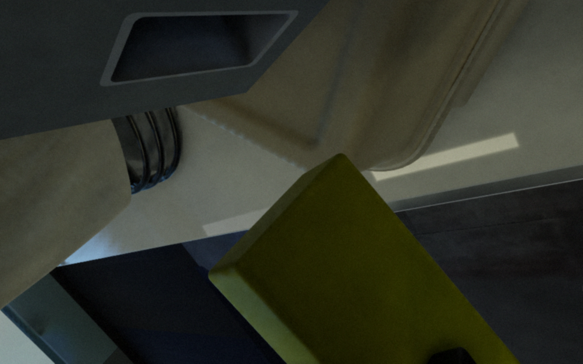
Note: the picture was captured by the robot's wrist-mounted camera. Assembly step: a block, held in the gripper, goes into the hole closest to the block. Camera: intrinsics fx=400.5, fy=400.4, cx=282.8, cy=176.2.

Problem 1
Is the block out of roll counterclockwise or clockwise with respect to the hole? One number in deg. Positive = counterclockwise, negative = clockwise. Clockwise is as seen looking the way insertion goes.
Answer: 8.0

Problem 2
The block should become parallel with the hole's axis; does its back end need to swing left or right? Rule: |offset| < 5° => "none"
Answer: left

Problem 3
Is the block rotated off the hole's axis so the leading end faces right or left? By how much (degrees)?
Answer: left, 13.7°

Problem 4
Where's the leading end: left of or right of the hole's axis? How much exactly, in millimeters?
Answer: left, 2.3 mm

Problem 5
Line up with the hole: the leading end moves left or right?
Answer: right

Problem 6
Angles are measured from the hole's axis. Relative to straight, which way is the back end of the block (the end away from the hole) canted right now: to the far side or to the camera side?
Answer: Far side

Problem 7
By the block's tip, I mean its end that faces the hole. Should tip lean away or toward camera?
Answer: away

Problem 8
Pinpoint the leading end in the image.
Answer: [275, 209]

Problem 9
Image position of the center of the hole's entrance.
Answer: [206, 46]

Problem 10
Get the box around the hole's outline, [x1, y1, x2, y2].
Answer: [108, 13, 293, 83]

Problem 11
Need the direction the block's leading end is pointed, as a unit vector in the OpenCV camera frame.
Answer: [-0.65, -0.75, -0.10]

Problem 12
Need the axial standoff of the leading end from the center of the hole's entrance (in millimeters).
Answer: 31.3 mm

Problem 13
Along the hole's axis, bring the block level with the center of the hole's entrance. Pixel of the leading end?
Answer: [194, 52]
